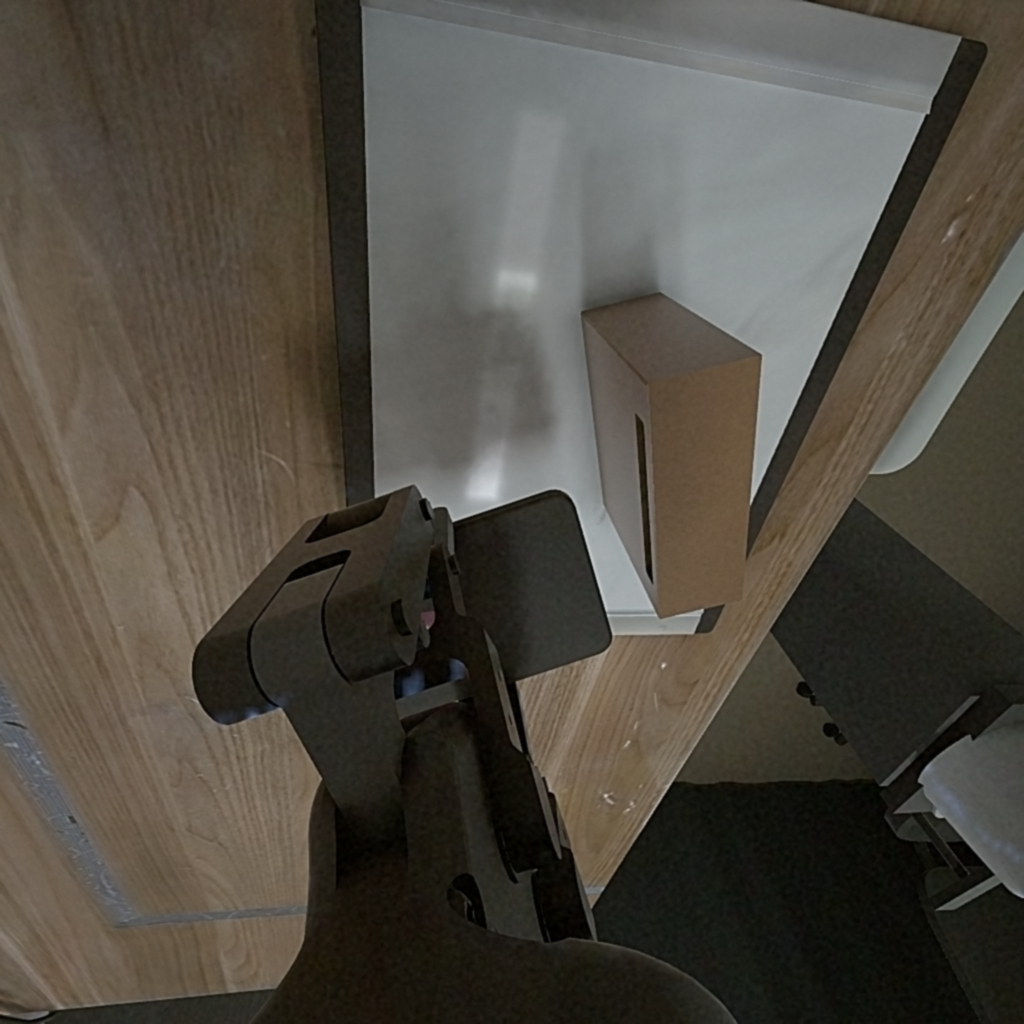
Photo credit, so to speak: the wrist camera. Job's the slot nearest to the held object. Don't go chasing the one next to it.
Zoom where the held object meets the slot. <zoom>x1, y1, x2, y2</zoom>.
<zoom>370, 290, 770, 690</zoom>
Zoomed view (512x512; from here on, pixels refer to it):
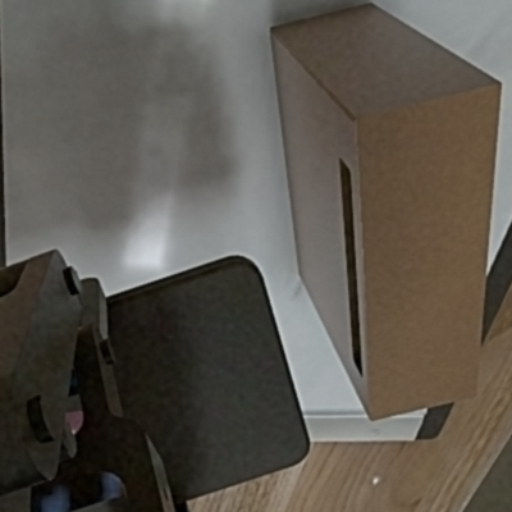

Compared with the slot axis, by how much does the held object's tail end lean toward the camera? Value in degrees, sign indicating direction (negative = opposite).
-1

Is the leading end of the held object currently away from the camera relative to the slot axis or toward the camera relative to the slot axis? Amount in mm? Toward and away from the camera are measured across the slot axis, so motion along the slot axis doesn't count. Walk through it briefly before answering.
Leading end at (286, 358), slot at (352, 278)
Gap along the axis ≈ 21.5 mm
Pushed straight in, it lands at (364, 340)
Its miss has a component of 4.0 px away from the camera
Scale that way ≈ 0.89 px/mm
Offset = 4.0 / 0.89 = 4.5 mm
Answer: away, 4.5 mm

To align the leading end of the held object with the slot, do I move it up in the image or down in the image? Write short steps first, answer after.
Leading end at (286, 358), slot at (352, 278)
Gap along the axis ≈ 21.5 mm
Pushed straight in, it lands at (364, 340)
Its miss has a component of 63.3 px down in the image
Scale that way ≈ 3.79 px/mm
Offset = 63.3 / 3.79 = 16.7 mm
Answer: up

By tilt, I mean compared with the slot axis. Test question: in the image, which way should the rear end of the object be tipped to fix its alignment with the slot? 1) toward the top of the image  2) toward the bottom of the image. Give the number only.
1

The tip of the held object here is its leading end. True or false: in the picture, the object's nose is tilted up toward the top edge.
True

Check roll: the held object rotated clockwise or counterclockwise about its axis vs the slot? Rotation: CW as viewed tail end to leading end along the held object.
counterclockwise
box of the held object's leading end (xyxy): [254, 255, 314, 452]
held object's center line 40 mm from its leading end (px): (145, 406)
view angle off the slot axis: 77°
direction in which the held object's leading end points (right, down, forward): [0.95, -0.32, -0.02]
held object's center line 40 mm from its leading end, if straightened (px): (141, 393)
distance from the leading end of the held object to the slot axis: 17.3 mm
